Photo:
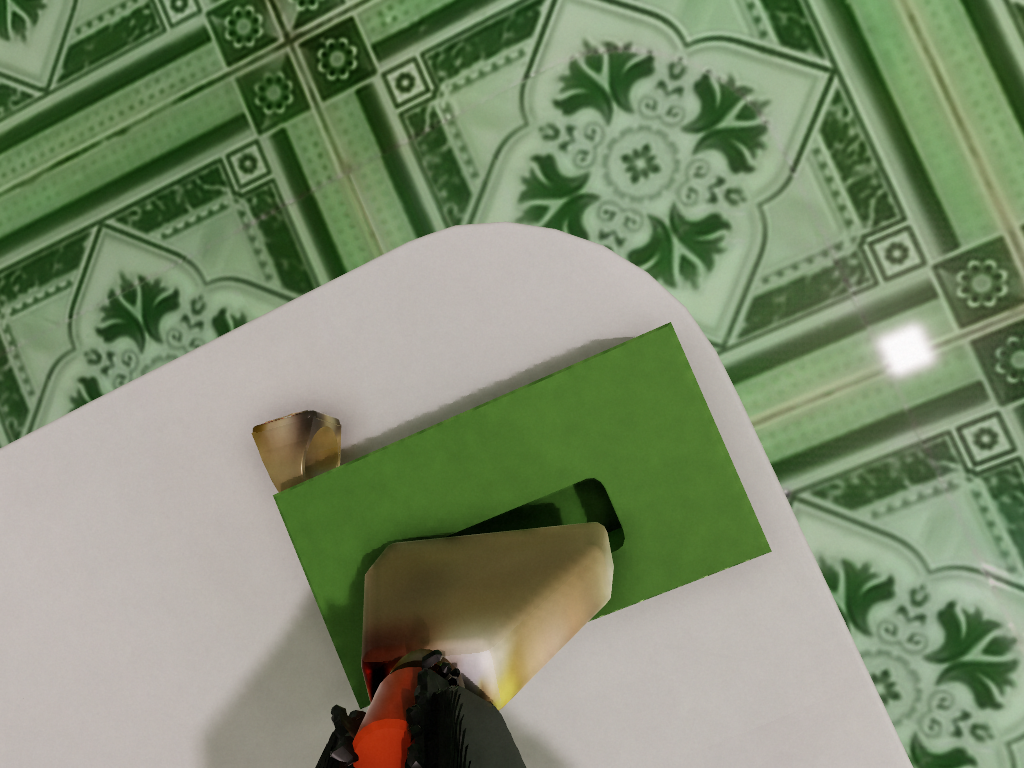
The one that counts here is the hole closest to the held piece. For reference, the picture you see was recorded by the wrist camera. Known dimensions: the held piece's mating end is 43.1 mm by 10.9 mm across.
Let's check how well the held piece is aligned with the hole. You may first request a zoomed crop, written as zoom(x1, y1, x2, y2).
zoom(280, 360, 670, 750)
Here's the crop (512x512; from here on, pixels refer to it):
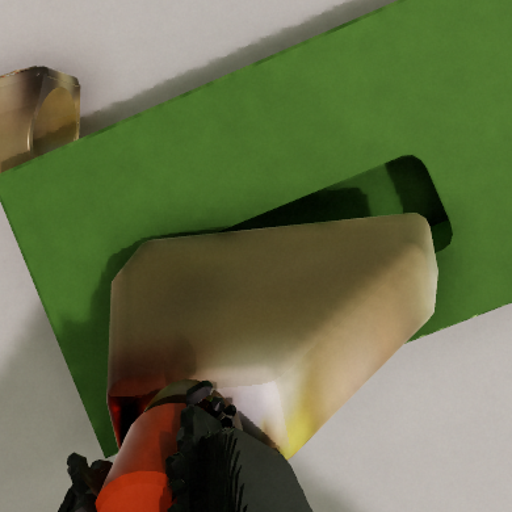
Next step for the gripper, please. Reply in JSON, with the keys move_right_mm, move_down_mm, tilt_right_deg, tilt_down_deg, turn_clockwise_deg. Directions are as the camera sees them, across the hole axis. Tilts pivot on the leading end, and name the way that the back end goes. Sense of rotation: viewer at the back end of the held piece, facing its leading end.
{"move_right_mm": -0.2, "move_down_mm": 0.6, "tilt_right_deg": 3, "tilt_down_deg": -12, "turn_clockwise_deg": -14}
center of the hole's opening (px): (288, 257)
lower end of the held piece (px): (287, 257)
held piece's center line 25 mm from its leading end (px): (238, 343)
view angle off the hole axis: 16 degrees
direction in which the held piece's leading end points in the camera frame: [0.22, -0.22, 0.95]
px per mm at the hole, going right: 6.9
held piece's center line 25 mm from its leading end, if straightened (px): (249, 303)
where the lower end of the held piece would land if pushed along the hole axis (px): (290, 252)
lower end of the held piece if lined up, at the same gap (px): (285, 261)
